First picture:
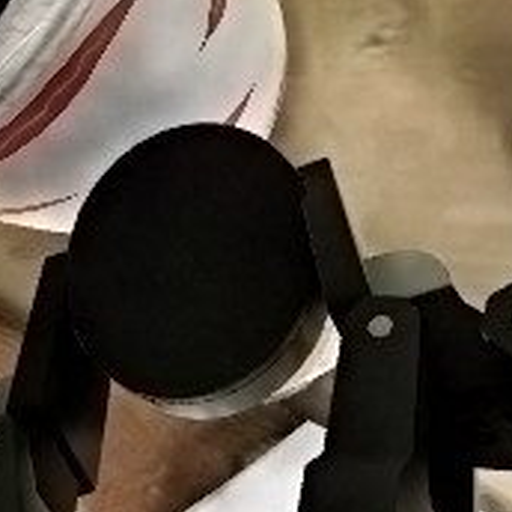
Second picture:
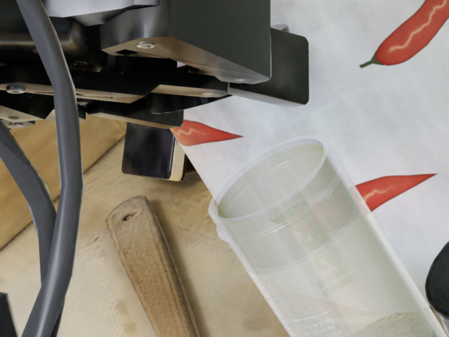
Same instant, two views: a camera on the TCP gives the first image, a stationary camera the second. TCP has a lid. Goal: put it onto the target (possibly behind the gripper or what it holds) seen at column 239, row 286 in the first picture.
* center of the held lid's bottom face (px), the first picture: (207, 268)
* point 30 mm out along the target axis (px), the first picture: (200, 284)
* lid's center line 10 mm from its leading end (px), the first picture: (189, 249)
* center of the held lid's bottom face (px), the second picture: (224, 87)
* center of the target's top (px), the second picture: (268, 177)
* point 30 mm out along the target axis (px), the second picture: (221, 104)
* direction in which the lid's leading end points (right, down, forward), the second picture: [0.31, 0.93, 0.18]
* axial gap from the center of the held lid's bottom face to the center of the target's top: 35.0 mm
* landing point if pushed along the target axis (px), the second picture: (279, 172)
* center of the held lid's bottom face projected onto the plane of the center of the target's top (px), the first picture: (252, 273)

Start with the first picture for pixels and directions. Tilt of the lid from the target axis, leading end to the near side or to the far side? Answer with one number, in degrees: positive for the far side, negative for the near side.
-4

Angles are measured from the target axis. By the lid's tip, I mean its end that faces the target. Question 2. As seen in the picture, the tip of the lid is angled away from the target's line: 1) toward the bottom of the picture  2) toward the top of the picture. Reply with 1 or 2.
1

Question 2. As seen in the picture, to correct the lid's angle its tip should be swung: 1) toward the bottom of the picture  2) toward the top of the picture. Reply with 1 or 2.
2

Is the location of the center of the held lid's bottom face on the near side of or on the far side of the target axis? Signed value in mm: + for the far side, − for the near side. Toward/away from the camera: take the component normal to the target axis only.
-3.0

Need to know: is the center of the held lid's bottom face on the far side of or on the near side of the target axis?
near side

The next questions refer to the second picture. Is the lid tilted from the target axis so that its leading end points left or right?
left

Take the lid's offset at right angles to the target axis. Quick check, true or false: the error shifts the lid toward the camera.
True

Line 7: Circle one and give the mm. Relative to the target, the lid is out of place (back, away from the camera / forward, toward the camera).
Forward, toward the camera, 1.6 mm
